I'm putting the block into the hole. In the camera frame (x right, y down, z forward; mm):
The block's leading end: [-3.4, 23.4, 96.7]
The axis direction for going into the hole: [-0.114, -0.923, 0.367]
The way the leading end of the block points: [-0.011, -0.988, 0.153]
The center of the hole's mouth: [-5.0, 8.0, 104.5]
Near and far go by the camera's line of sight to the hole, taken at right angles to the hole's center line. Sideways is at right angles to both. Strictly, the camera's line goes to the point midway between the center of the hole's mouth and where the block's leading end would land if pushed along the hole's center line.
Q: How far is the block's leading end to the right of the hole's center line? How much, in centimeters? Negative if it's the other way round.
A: -0.04
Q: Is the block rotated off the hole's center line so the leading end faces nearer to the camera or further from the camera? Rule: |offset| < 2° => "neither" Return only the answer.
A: Nearer
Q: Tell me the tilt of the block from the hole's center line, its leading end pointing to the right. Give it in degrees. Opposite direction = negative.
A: 6
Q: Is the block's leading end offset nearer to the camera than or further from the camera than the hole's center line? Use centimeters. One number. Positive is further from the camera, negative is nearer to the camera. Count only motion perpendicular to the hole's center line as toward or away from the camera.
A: -0.15
